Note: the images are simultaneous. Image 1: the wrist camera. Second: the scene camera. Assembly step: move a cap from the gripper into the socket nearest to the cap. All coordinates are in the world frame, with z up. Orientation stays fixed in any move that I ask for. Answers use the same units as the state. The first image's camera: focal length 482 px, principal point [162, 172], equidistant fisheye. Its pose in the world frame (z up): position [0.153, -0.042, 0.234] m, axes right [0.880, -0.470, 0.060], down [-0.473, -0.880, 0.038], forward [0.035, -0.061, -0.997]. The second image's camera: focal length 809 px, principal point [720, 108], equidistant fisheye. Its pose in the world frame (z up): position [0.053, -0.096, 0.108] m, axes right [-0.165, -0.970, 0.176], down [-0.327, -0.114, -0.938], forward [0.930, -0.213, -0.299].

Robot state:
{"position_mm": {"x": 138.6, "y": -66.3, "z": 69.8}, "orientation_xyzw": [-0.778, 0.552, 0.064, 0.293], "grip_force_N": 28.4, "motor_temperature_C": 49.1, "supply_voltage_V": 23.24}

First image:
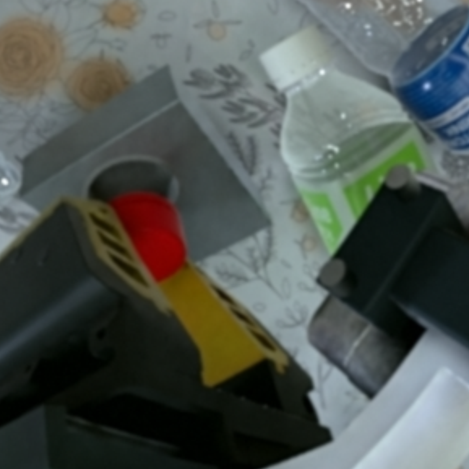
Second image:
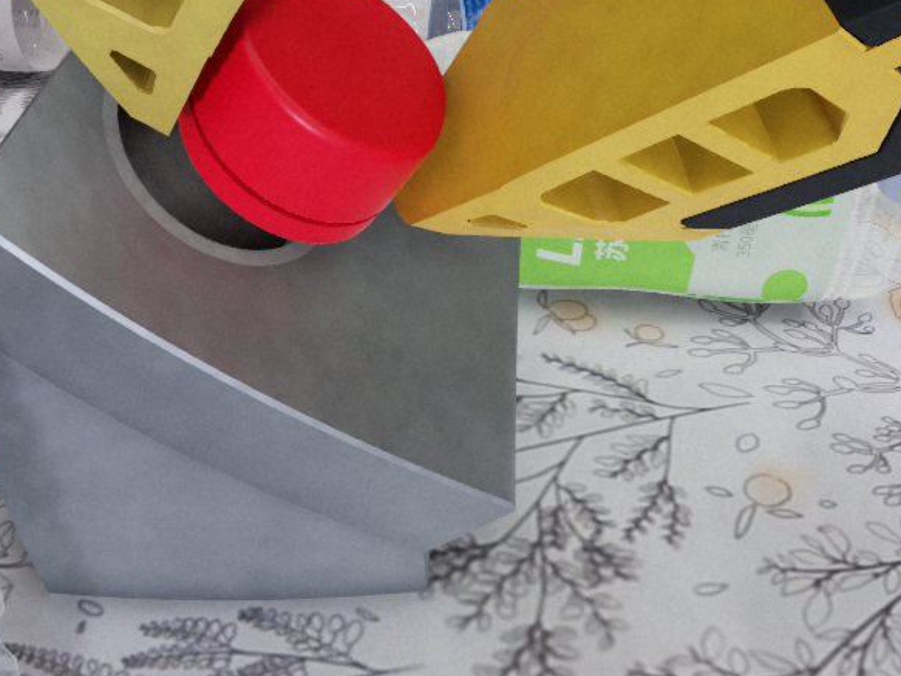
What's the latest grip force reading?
28.4 N
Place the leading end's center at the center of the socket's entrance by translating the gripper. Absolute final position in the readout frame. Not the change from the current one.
{"x": 142.2, "y": -56.7, "z": 67.3}
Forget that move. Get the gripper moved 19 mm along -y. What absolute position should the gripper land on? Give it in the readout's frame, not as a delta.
{"x": 138.6, "y": -85.3, "z": 69.8}
